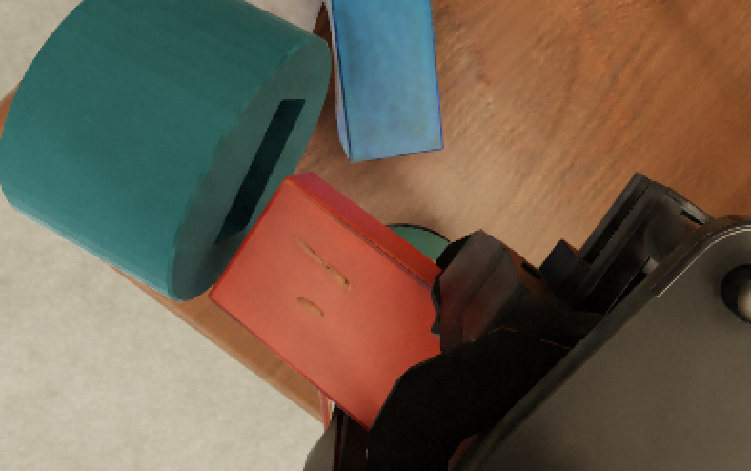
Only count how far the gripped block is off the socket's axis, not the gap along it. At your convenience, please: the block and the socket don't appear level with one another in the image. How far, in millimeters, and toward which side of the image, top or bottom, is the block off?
Toward the bottom, 11 mm
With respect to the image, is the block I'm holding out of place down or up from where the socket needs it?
down
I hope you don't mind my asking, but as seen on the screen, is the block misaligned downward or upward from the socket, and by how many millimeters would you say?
Downward, 11 mm
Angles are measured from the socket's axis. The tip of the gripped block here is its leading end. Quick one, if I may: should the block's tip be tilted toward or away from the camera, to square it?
Toward
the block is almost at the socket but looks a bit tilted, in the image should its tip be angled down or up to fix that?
its tip should be angled down.
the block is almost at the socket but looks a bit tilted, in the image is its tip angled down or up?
its tip is angled up.
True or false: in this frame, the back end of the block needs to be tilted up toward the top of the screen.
True
